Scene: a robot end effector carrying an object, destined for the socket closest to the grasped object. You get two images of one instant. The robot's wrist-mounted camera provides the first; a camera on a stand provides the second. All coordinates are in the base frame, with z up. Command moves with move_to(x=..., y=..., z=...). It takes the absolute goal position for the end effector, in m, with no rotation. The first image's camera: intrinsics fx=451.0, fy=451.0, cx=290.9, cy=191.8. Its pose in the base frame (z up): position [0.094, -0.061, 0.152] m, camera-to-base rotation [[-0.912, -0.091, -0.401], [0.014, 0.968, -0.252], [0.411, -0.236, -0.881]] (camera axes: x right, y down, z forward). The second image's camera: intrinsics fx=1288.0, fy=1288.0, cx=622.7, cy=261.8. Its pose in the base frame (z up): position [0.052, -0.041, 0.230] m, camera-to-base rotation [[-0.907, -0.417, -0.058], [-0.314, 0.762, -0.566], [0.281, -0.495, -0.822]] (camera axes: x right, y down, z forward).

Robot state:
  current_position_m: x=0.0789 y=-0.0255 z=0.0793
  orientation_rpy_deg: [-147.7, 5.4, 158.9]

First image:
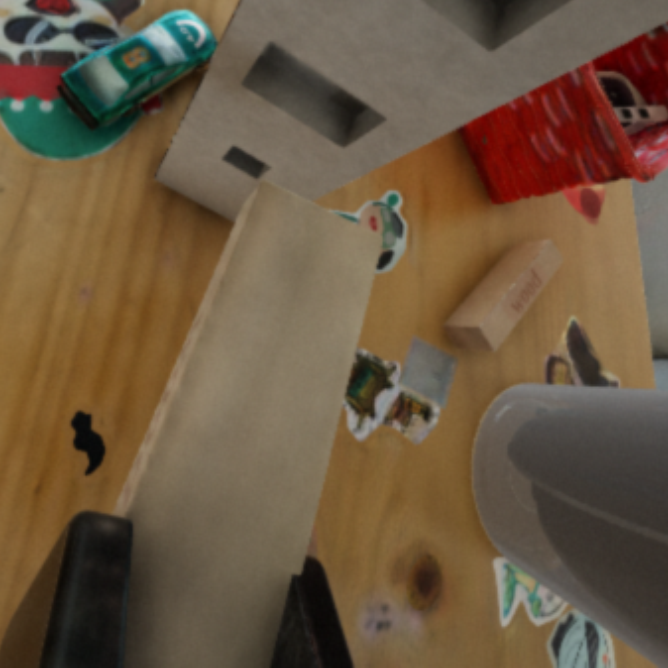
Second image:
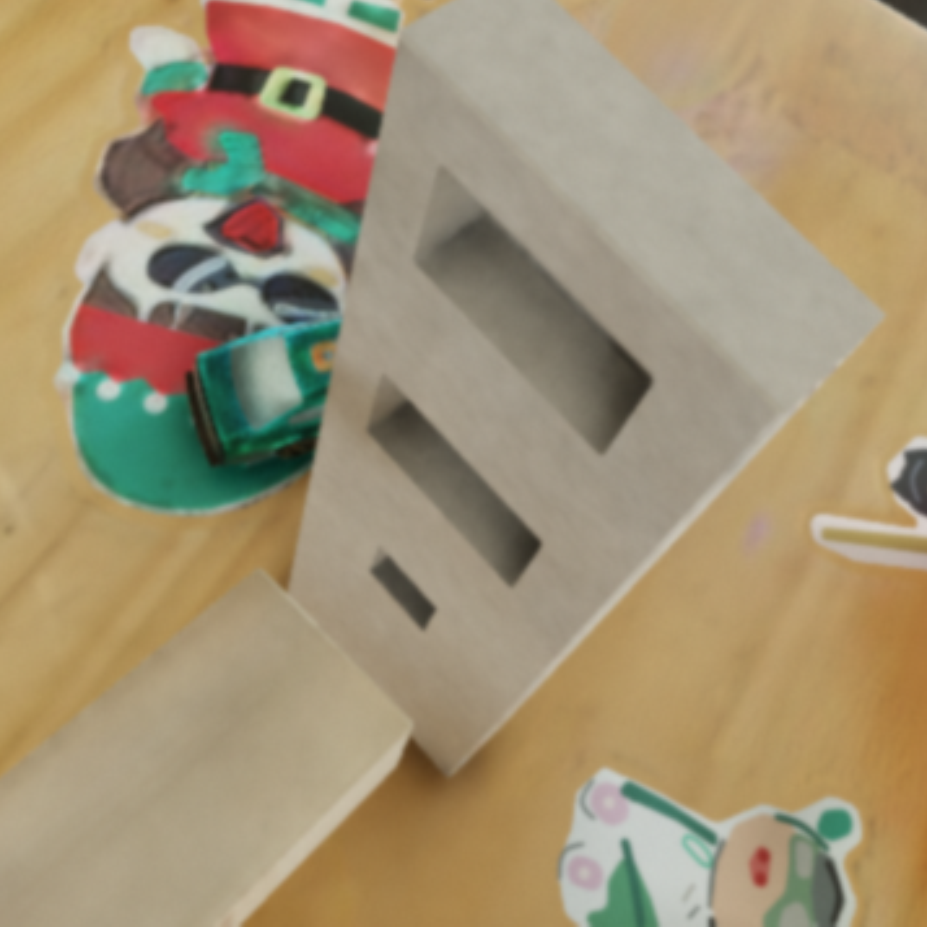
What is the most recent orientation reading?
[-147.7, 5.4, 158.9]
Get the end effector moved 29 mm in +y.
move_to(x=0.0789, y=0.0035, z=0.0793)
